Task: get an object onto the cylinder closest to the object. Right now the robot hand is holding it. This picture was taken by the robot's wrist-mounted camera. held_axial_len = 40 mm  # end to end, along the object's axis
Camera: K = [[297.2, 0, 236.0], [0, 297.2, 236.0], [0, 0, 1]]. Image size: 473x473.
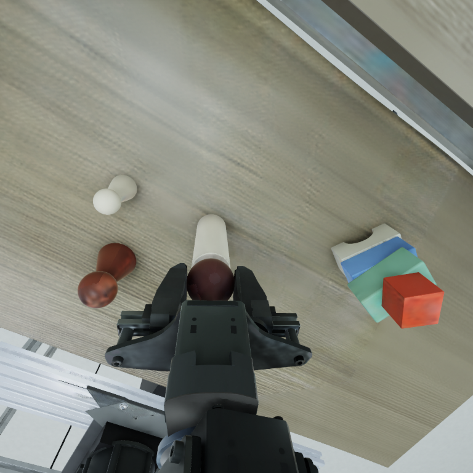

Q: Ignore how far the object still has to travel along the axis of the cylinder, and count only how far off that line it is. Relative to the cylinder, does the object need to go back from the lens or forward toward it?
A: Back from the lens, 3.3 mm.
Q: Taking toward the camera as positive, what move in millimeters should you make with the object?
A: -3.3 mm
